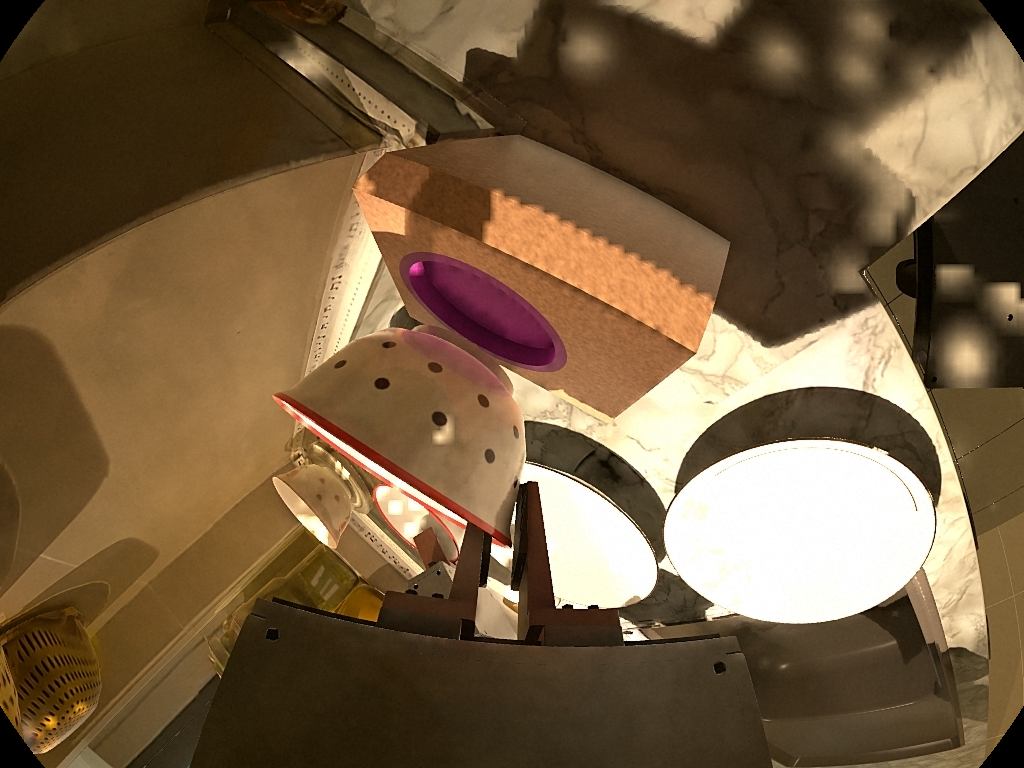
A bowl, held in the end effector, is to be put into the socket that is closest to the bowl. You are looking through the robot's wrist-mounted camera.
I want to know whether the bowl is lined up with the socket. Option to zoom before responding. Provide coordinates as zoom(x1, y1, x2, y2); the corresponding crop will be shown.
zoom(290, 170, 620, 500)
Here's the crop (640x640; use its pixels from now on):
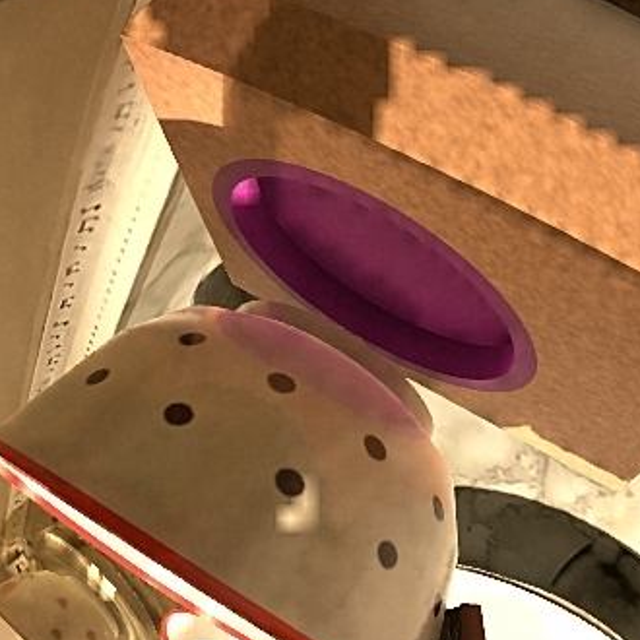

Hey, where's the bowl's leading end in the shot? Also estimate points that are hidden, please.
[331, 378]

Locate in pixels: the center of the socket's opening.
[367, 287]

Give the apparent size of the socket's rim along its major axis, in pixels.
329 px

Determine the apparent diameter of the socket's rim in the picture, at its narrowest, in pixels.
115 px

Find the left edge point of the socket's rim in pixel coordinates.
[230, 200]

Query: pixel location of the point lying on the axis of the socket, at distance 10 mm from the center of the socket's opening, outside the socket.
[344, 321]

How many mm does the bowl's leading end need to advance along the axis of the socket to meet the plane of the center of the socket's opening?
21 mm

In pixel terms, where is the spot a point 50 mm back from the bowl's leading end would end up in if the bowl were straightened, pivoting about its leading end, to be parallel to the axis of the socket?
[217, 564]

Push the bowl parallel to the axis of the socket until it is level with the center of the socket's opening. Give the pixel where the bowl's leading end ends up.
[377, 304]

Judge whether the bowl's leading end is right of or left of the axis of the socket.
Right

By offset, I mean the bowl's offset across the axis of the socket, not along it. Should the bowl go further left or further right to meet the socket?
left

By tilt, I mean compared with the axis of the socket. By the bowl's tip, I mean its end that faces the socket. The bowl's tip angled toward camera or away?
away

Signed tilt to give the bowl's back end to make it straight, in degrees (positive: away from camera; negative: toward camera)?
+7.7°

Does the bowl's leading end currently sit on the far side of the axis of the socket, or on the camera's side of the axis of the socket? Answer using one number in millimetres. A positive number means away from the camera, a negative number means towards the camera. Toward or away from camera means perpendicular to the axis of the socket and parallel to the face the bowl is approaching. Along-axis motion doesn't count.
7

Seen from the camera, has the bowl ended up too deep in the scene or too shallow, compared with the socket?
Too deep
